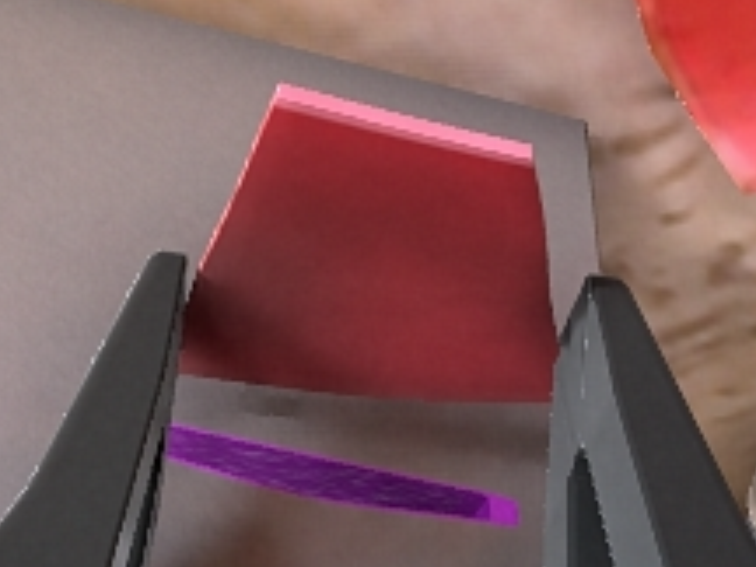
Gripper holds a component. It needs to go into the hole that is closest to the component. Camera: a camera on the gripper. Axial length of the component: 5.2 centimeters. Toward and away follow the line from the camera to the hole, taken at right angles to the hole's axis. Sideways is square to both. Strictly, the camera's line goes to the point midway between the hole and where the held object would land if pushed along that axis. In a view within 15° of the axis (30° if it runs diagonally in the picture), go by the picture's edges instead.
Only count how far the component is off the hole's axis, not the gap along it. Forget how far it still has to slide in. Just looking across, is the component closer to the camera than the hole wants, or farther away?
farther away
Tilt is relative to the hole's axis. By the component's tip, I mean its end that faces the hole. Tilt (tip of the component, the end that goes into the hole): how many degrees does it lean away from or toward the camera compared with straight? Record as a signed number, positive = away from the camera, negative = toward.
15°
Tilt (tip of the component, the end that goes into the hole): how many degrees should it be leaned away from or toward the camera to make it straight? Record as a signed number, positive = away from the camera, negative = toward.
-15°
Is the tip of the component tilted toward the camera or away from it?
away
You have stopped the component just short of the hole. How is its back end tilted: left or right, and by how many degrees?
Left, 10°
